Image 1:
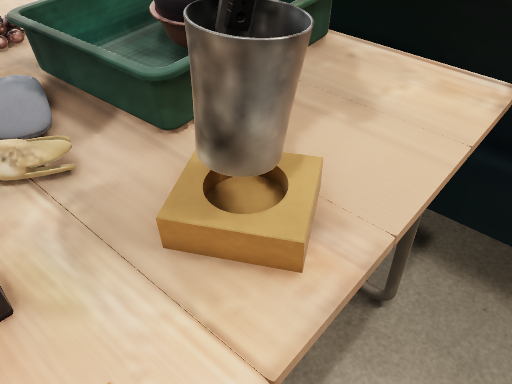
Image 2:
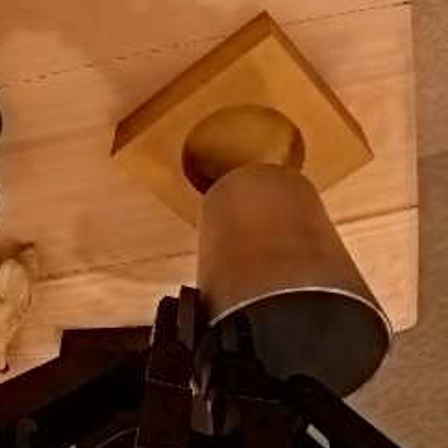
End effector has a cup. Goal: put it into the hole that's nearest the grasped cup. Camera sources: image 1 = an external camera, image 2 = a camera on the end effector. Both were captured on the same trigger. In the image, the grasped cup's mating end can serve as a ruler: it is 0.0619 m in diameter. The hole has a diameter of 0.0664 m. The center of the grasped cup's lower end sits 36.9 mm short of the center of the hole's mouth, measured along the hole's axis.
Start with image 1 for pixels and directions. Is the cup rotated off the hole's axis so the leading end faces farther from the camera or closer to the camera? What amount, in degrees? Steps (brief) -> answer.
Leading end at [239, 152]
50 mm back along its center line: [243, 87]
If it were straight, that would be at [234, 89]
The difference has a component of 1.7 px farther from the camera
At about 0.79 px/mm, that's 1.7 / 0.79 = 2.2 mm
Its tail end leans asin(2.2 / 50) = 3° that way, so its leading end points closer to the camera
Final answer: 3 degrees closer

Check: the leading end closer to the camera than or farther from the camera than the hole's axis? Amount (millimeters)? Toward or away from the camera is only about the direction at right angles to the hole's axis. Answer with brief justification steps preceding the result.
Image 1: leading end at [239, 152], hole at [245, 183]
Image 2: leading end at [259, 214], hole at [243, 157]
Let g be the gap along the axis, d the offset away from image 1's camera, and s the offset to the right in image 1
s ≈ -3.4 mm
In image 1 it looks 22.2 mm out along the axis: 0.75 g + 0.66 d = 22.2
In image 2 it looks 28.2 mm out along the axis: 0.59 g - 0.51 d - 0.62 s = 28.2
Solving: g = 37.0 mm, d = -8.4 mm
Final answer: 8.4 mm closer
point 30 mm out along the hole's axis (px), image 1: [243, 152]
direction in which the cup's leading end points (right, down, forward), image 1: [-0.08, 0.77, 0.63]
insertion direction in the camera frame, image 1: [0.03, 0.74, 0.67]
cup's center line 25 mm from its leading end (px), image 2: [266, 245]
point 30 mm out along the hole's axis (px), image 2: [248, 193]
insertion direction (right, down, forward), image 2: [-0.13, -0.55, 0.83]
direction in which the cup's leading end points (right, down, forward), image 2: [-0.16, -0.45, 0.88]
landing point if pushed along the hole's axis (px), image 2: [253, 168]
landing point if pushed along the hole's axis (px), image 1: [241, 191]

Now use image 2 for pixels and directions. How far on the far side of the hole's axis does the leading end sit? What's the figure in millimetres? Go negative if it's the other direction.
8.1

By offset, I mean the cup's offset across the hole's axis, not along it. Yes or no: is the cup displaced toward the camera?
No
